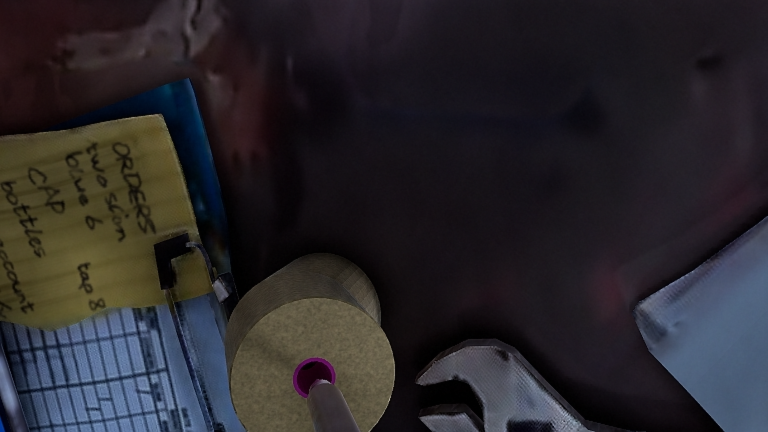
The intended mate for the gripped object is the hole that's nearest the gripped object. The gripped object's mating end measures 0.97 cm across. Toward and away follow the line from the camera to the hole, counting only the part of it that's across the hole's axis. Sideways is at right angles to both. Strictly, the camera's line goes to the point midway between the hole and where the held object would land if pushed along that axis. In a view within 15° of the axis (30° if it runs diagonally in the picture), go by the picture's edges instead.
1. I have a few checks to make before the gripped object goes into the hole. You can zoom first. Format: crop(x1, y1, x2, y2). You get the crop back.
crop(260, 330, 360, 430)
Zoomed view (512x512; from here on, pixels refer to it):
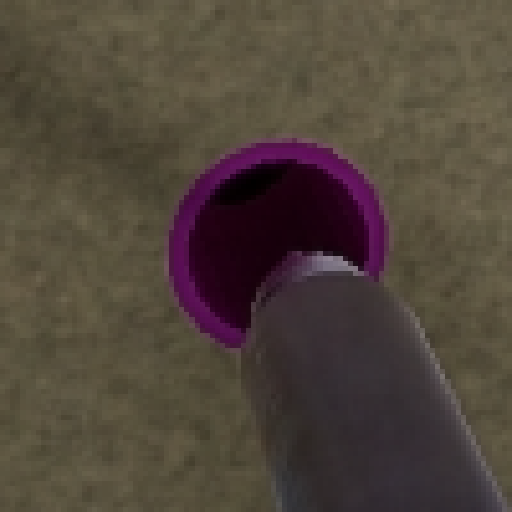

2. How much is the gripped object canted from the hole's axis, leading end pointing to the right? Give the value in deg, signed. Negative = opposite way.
0.9

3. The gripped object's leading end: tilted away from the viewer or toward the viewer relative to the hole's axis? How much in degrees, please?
Away, 4.3 degrees

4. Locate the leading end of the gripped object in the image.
(292, 260)

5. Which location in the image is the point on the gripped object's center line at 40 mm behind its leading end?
(380, 481)

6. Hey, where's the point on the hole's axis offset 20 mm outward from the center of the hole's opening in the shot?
(332, 368)

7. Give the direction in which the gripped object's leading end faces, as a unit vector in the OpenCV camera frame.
[-0.19, -0.06, 0.98]

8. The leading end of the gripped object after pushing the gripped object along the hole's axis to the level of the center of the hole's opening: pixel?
(287, 248)

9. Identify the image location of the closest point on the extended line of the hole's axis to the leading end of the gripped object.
(283, 259)
